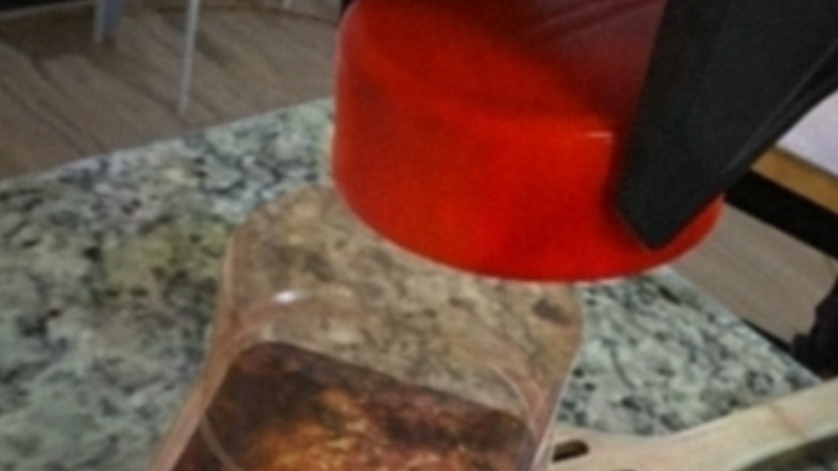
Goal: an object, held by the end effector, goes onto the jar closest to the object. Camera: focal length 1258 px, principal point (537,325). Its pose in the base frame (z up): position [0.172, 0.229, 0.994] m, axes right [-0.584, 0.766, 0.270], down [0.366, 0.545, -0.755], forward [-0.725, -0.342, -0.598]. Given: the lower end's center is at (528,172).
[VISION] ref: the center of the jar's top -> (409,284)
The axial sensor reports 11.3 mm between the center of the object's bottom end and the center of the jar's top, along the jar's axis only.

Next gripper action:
Tilt the object's top 10 deg to the right, pivoting on its lower end. Move the object 11.6 mm to the left and 19.5 mm toward the viewer. Then push it straight on.
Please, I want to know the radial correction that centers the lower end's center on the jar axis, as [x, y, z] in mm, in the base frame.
[22.7, -0.1, 0.0]
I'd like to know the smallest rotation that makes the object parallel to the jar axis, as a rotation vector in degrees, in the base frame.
[-9, -4, 0]
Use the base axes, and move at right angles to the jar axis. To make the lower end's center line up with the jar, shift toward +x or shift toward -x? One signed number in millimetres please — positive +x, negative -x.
22.7
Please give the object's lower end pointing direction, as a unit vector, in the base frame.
[-0.08, 0.15, -0.99]
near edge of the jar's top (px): (368,403)
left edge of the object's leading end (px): (336,144)
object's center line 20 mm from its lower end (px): (543,46)
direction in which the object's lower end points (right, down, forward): [-0.11, 0.80, 0.59]
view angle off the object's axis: 60 deg
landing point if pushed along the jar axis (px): (508,234)
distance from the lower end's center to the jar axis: 22.7 mm
